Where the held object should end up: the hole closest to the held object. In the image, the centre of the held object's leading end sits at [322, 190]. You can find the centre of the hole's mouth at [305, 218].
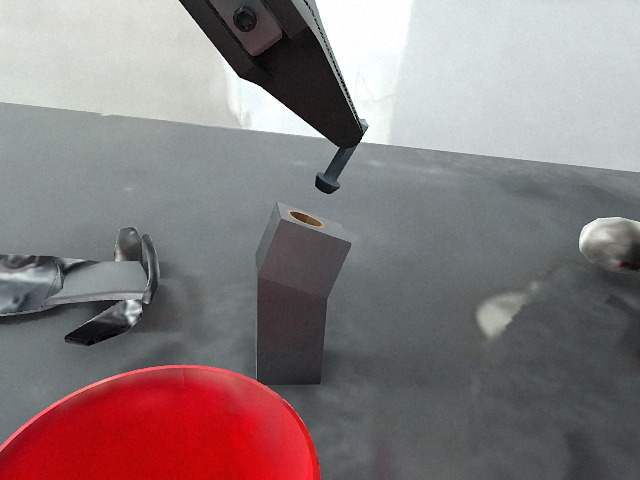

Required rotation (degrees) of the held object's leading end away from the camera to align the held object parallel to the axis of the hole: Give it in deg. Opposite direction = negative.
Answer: -9
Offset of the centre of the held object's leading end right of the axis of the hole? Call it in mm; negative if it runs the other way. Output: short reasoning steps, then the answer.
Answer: Leading end at [322, 190], hole at [305, 218]
Gap along the axis ≈ 8.5 mm
Pushed straight in, it lands at [311, 216]
Its miss has a component of 4.1 px right
Scale that way ≈ 3.49 px/mm
Offset = 4.1 / 3.49 = 1.2 mm
=> 1.2
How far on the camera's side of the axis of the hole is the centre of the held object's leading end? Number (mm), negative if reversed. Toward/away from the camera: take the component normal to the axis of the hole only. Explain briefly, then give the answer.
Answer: Leading end at [322, 190], hole at [305, 218]
Gap along the axis ≈ 8.5 mm
Pushed straight in, it lands at [311, 216]
Its miss has a component of 3.8 px farther from the camera
Scale that way ≈ 0.84 px/mm
Offset = 3.8 / 0.84 = 4.5 mm
=> -4.5
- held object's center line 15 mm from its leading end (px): [348, 146]
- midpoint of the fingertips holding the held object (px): [360, 150]
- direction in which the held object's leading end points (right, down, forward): [-0.48, 0.78, 0.40]
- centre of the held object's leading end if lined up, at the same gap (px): [317, 191]
